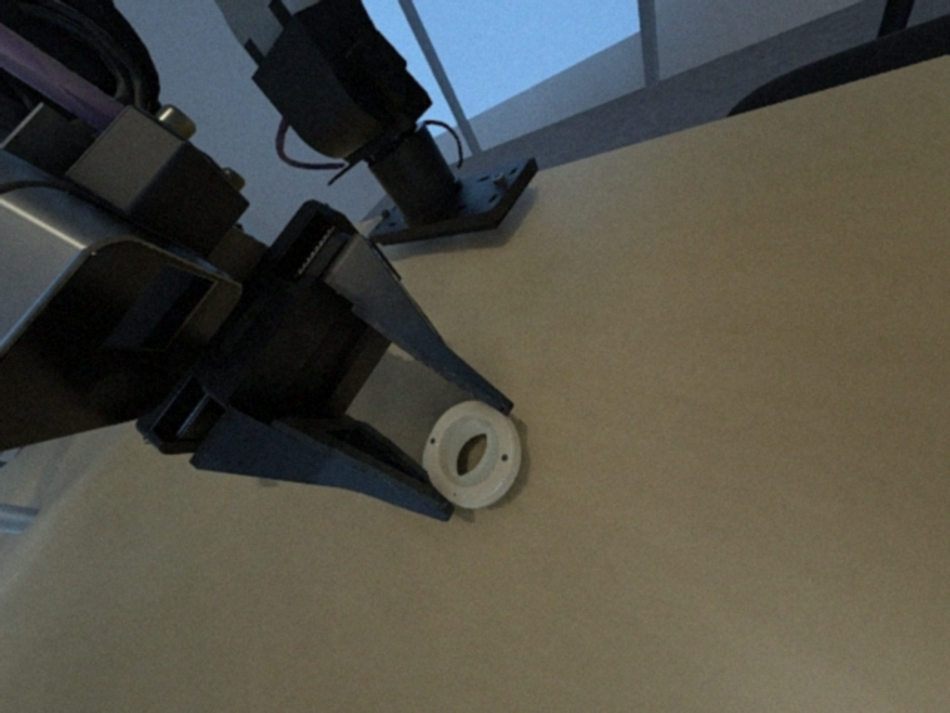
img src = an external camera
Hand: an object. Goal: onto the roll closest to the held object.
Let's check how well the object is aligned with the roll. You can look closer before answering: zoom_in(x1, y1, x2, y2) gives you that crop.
zoom_in(380, 360, 610, 590)
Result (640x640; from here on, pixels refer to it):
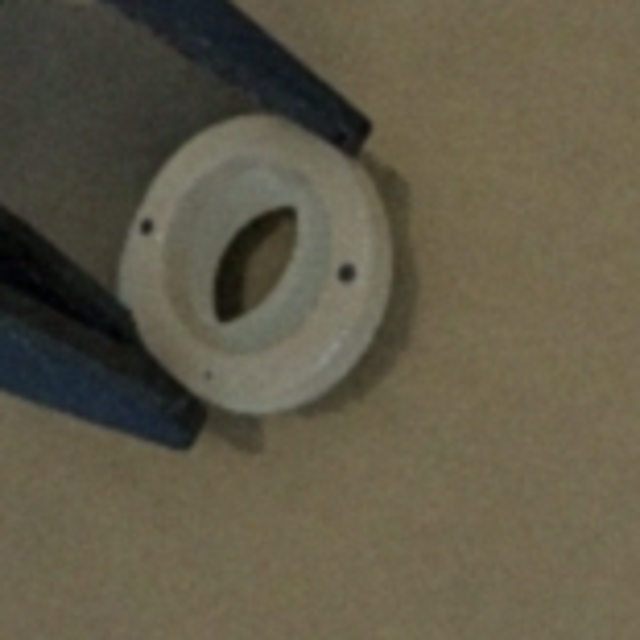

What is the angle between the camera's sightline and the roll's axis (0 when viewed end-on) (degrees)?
39°

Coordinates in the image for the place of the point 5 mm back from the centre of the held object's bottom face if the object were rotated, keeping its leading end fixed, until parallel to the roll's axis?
(249, 244)

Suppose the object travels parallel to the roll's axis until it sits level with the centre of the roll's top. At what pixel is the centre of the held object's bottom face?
(283, 270)

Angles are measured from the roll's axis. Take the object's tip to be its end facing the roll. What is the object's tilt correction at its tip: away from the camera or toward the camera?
The tip needs 9° toward the camera.

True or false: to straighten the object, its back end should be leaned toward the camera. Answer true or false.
false

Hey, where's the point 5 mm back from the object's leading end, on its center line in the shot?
(250, 252)

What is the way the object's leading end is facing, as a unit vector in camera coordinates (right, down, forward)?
[0.46, 0.41, 0.79]

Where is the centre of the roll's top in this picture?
(225, 240)

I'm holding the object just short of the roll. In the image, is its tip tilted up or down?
Up

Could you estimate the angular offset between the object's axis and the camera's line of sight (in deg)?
29°

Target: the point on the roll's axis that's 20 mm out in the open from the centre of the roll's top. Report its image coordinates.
(153, 188)

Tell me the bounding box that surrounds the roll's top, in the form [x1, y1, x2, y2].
[115, 118, 347, 384]

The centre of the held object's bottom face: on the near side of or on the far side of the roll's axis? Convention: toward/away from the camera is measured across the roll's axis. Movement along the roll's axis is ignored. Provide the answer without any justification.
Near side

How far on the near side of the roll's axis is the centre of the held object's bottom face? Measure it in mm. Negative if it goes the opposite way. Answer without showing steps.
12.4

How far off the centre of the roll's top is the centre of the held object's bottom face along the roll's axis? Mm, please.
5.2 mm

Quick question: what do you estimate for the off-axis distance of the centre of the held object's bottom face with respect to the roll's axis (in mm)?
12.5 mm
